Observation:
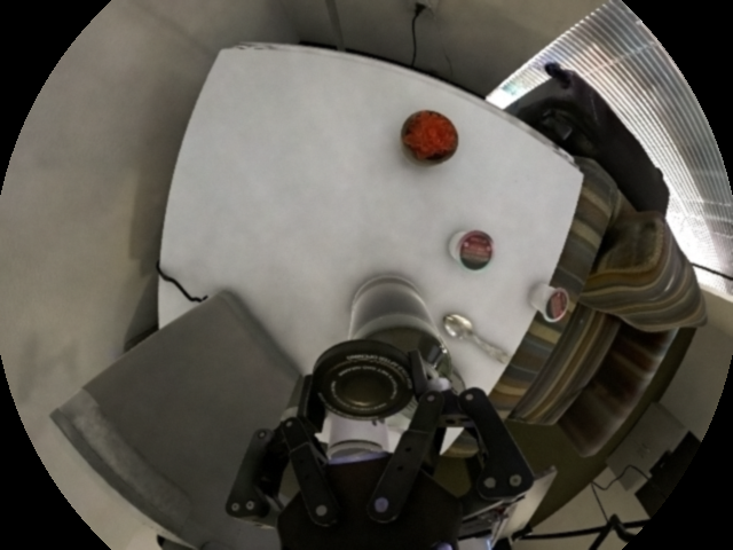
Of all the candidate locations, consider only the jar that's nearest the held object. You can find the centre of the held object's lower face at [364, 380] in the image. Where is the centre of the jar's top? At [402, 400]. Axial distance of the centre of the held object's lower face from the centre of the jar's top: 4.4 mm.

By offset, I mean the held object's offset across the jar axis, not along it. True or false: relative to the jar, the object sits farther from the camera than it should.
False
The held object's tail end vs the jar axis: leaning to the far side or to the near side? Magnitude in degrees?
Far side, 6 degrees
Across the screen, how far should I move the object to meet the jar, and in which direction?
25 mm to the right
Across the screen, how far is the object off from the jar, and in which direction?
25 mm to the left
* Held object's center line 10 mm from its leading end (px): [364, 391]
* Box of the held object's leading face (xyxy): [312, 338, 416, 411]
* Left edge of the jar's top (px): [359, 403]
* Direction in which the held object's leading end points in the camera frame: [0.01, -0.36, 0.93]
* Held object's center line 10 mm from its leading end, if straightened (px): [364, 389]
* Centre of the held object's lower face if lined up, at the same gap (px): [402, 404]
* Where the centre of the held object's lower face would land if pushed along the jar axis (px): [364, 376]
